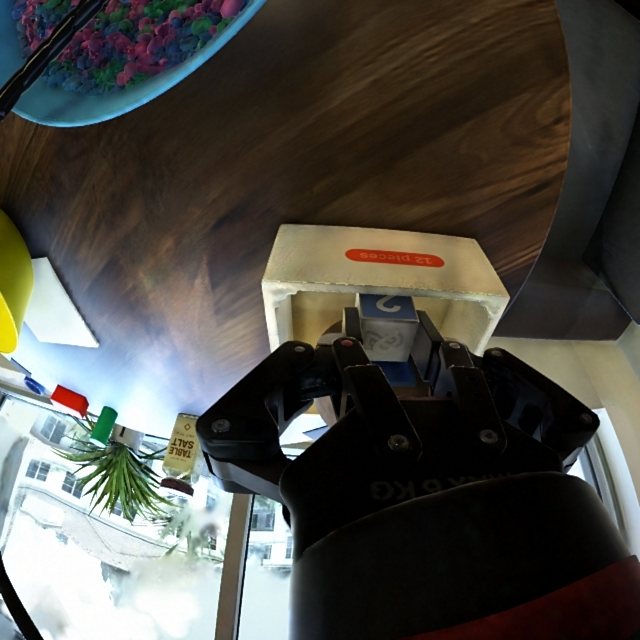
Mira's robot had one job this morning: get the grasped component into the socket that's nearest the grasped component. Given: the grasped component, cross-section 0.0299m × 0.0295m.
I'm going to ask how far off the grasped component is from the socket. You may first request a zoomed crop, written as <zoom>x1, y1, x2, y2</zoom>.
<zoom>320, 270, 450, 400</zoom>
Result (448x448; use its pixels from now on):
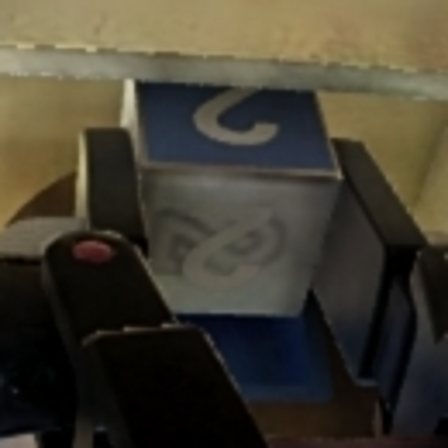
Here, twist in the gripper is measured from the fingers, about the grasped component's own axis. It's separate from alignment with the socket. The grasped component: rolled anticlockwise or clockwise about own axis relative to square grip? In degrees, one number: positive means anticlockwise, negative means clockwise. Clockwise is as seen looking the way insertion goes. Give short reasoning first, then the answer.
Across its leading end, its midline runs from [114, 248] to [288, 255]
Square in the fingers, that would run from [114, 248] to [288, 254]
So it's rolled about 1° clockwise
=> -1
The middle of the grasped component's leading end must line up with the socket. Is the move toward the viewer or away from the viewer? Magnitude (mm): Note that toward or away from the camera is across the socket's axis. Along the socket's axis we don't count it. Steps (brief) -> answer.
Leading end at [202, 252], socket at [205, 303]
Gap along the axis ≈ 1.5 mm
Pushed straight in, it lands at [201, 258]
Its miss has a component of 43.0 px away from the viewer
Scale that way ≈ 4.56 px/mm
Offset = 43.0 / 4.56 = 9.4 mm
=> Toward, 9.4 mm
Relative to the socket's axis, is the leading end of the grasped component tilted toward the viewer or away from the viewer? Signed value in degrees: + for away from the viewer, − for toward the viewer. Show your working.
If it were straight, the grasped component would be seen about 43° from end-on
It's seen about 47° from end-on
Its tail end leans 47 - 43 = 4° away from the viewer, so its leading end points toward the viewer
=> -4
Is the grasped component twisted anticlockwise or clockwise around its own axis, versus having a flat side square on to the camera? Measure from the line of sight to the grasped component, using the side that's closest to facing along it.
Anticlockwise
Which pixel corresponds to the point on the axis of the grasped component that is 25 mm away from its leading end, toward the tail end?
[226, 133]
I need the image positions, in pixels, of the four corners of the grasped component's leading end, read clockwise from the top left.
[111, 190], [275, 198], [301, 319], [117, 313]
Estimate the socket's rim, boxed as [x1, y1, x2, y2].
[105, 227, 313, 385]
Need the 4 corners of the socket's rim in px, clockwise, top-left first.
[105, 227], [289, 234], [313, 385], [108, 380]
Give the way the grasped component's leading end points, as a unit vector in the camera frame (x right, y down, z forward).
[-0.03, 0.77, 0.64]
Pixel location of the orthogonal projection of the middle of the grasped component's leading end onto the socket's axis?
[206, 297]
